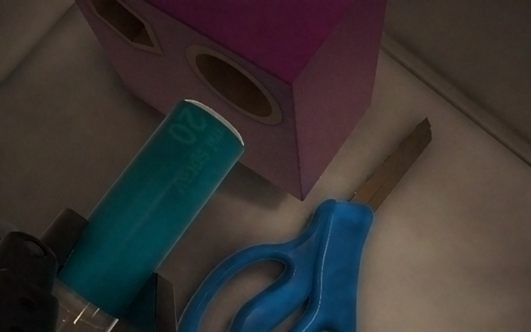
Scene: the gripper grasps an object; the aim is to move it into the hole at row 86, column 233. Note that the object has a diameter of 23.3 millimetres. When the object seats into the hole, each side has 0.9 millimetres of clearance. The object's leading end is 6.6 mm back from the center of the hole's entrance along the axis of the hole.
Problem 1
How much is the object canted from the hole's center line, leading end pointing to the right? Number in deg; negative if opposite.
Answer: 0
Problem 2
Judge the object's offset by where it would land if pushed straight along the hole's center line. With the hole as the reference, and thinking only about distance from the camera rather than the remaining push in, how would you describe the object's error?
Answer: Further from the camera than the target
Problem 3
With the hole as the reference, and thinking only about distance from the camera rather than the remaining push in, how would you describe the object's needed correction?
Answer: Closer to the camera
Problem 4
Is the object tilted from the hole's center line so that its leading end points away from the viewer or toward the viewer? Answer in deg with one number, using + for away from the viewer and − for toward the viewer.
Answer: -1
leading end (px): x=215, y=121
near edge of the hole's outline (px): x=243, y=73
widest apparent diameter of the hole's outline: 95 px
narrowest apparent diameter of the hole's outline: 30 px
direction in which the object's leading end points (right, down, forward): [0.57, -0.79, 0.23]
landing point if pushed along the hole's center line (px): x=228, y=104
